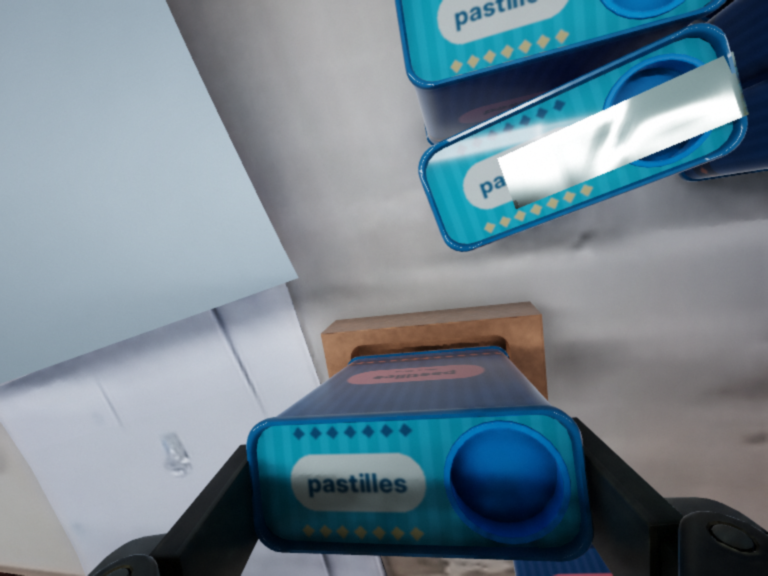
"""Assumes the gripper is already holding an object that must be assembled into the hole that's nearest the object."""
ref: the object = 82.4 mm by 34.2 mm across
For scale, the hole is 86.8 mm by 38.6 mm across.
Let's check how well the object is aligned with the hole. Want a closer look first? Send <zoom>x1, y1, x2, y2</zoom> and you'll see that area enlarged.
<zoom>190, 136, 630, 576</zoom>
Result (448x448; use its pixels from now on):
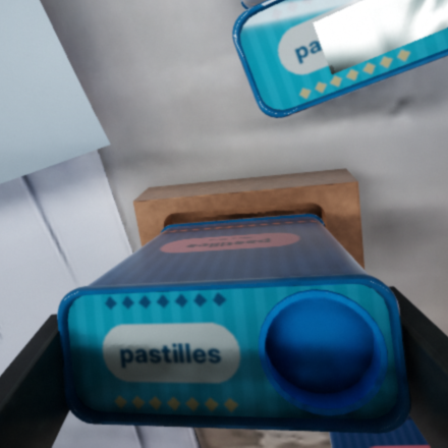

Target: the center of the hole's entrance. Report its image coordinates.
(243, 241)

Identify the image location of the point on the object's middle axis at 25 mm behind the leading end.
(237, 268)

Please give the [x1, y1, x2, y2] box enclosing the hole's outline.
[161, 201, 331, 277]

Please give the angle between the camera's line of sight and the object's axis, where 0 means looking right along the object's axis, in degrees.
15.3

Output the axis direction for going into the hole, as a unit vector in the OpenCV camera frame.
[0.19, -0.20, 0.96]

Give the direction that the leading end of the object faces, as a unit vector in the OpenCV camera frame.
[0.19, 0.02, 0.98]

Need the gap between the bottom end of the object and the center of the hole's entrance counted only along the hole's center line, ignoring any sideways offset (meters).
0.014

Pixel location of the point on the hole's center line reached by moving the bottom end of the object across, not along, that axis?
(241, 254)

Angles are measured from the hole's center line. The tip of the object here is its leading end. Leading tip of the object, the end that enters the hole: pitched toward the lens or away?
Away

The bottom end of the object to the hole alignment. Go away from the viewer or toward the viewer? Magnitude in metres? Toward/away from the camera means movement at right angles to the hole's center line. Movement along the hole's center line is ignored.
0.001 m away

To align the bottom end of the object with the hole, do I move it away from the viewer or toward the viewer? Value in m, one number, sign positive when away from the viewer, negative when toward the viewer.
0.001

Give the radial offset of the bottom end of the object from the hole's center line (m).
0.001

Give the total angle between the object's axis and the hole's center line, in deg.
12.5
